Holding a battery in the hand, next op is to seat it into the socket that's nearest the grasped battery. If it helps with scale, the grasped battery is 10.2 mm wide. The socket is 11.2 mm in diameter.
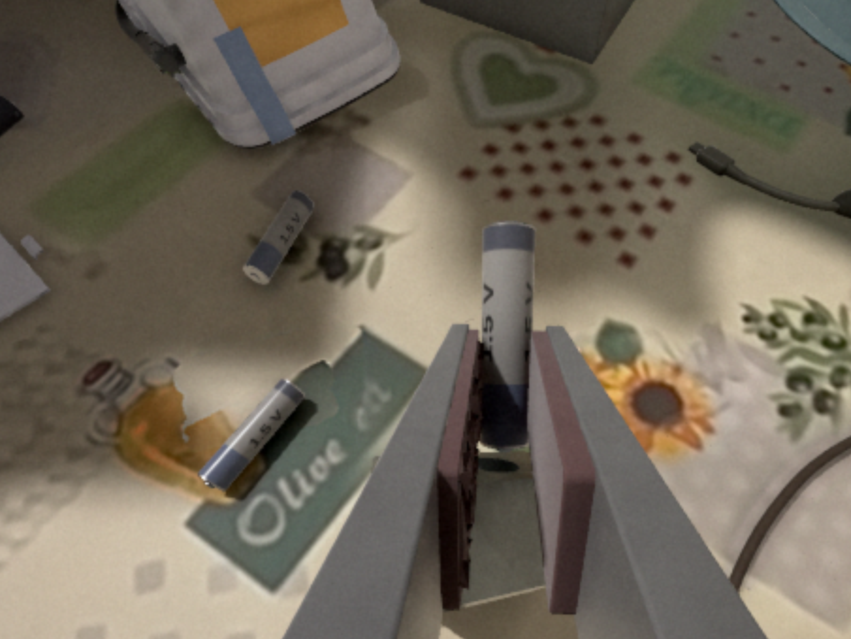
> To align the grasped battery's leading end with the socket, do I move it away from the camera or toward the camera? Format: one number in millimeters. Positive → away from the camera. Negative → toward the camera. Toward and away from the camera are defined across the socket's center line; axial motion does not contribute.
0

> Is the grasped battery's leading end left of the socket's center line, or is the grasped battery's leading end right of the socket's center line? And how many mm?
2 mm right

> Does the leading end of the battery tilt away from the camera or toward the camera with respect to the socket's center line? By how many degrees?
1° toward

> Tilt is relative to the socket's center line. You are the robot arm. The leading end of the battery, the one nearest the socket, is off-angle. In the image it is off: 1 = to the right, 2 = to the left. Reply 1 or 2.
1

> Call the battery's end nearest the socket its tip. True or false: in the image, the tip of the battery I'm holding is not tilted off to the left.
True
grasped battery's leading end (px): (504, 450)
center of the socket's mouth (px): (493, 464)
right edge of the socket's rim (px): (519, 467)
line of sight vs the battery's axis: 78°

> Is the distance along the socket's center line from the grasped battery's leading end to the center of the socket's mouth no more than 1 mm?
no
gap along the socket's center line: 3 mm
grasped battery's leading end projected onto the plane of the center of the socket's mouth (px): (502, 465)
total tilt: 5°
